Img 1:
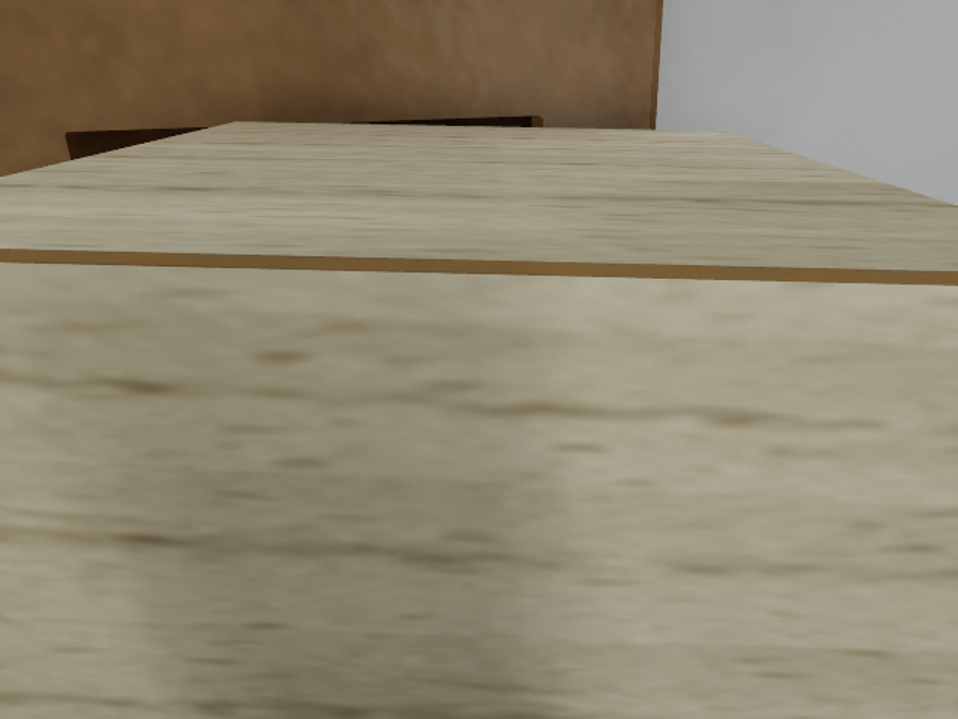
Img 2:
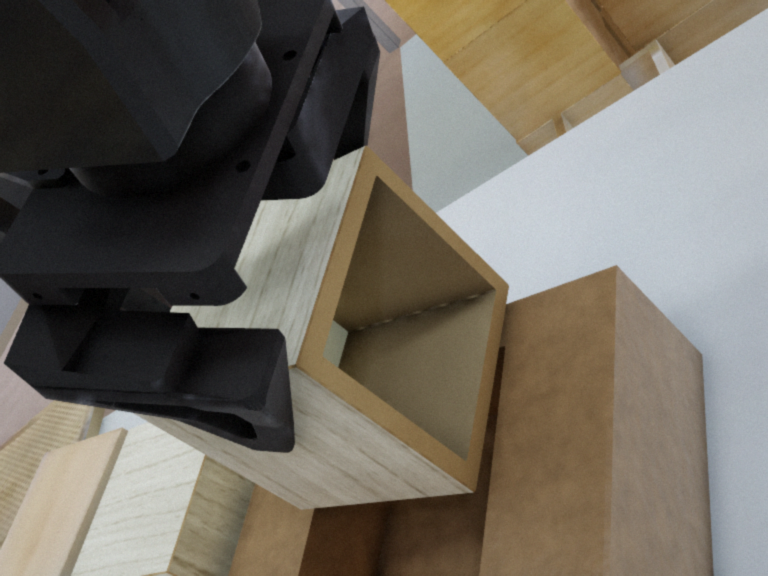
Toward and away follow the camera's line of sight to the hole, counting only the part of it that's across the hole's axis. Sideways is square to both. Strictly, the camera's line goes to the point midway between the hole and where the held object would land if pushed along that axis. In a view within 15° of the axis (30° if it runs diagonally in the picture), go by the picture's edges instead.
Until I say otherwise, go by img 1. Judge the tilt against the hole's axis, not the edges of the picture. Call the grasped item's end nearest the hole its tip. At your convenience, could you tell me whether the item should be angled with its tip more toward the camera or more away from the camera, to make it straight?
Away
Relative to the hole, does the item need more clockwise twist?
No.
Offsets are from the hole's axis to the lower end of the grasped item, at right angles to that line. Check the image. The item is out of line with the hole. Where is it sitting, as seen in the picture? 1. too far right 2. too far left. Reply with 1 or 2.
1
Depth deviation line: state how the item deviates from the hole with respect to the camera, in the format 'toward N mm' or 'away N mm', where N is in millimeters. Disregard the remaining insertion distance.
toward 12 mm
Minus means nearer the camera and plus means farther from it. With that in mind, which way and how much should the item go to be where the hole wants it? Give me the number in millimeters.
+12 mm
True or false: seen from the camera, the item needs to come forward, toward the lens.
False
